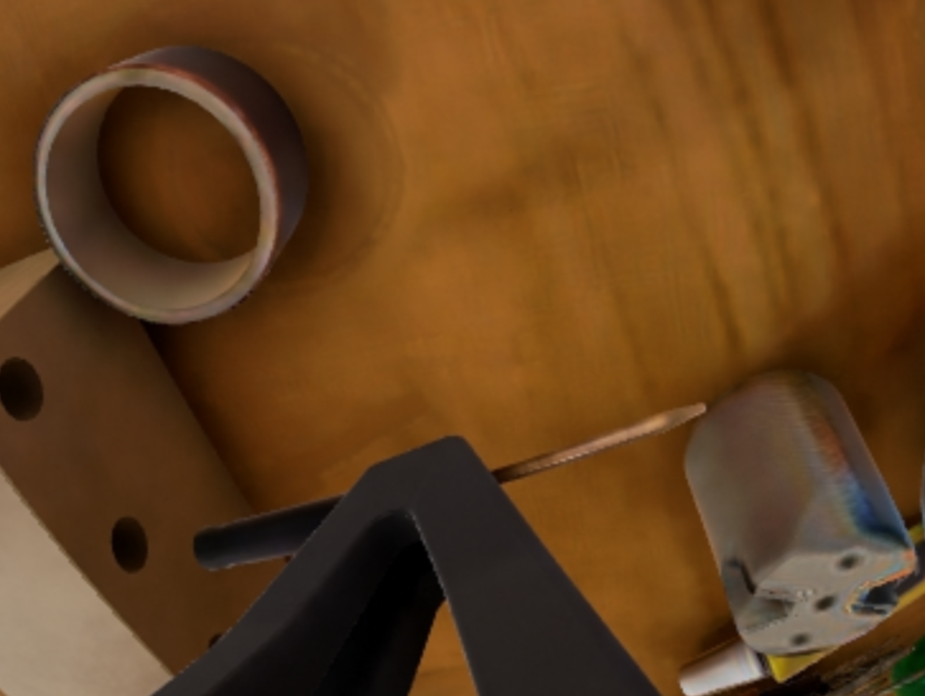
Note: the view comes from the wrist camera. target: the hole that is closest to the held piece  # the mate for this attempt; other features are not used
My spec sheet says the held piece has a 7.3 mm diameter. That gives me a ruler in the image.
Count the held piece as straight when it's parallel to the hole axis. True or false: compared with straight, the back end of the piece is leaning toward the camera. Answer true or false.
true
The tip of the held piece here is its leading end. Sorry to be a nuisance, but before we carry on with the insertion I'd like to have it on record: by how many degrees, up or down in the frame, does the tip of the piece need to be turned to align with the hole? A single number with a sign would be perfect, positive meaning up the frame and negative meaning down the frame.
+4°
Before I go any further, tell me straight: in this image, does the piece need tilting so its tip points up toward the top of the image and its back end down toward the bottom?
Yes
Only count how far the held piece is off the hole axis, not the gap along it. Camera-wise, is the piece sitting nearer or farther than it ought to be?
farther
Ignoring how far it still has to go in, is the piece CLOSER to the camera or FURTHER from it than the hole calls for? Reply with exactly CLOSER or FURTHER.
FURTHER
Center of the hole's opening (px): (130, 544)
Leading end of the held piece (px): (206, 549)
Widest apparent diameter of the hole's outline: 58 px
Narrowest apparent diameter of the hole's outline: 36 px
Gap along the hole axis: 14.1 mm
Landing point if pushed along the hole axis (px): (140, 555)
